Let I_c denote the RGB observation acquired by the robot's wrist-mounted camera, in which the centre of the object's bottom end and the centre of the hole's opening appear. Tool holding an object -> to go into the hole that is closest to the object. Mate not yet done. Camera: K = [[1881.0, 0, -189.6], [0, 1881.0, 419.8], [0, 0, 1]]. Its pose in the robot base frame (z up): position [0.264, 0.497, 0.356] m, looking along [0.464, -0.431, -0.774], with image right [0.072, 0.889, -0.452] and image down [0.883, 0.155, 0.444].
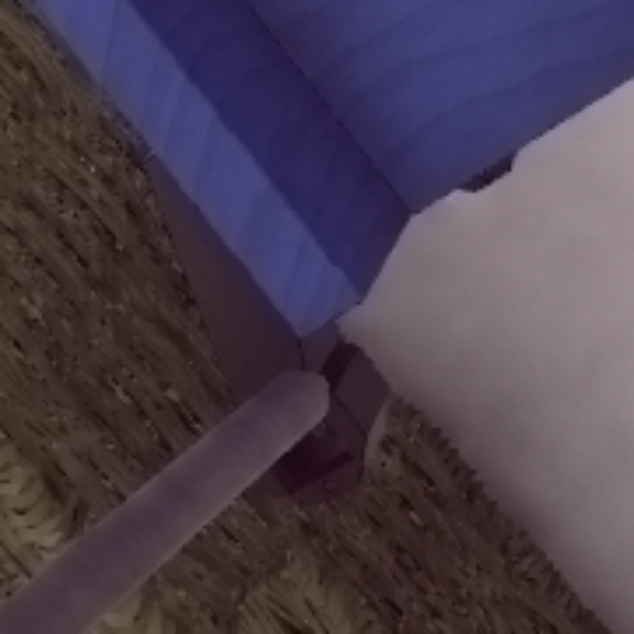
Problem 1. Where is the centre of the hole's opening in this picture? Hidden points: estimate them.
(297, 445)
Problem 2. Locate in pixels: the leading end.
(313, 386)
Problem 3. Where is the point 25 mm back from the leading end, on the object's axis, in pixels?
(220, 466)
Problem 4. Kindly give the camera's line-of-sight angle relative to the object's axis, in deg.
26
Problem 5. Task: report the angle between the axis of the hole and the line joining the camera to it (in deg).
31
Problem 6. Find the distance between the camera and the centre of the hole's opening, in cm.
20.6 cm
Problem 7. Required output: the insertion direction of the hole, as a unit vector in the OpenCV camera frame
[0.45, -0.44, 0.77]
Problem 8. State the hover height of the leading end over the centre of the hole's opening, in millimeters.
3.2
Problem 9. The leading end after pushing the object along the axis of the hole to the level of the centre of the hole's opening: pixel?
(320, 372)
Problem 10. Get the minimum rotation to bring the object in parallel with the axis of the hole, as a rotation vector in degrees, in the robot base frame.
[-6, 7, 0]
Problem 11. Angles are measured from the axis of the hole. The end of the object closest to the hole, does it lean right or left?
It leans right.
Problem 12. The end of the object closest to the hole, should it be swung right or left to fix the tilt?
It should be swung left.
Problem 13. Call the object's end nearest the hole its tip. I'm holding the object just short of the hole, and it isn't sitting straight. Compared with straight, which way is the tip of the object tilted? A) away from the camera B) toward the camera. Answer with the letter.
A
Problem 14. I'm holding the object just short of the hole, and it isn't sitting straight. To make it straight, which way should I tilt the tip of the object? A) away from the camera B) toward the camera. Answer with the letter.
B
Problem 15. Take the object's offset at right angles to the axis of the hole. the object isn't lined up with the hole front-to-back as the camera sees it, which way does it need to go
back, away from the camera
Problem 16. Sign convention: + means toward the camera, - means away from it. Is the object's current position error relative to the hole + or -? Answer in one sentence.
The error is +.
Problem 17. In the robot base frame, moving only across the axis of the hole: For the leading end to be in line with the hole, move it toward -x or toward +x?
+x
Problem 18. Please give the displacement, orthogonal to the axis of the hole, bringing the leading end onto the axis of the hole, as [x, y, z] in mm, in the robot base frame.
[8.9, -1.9, 0.0]
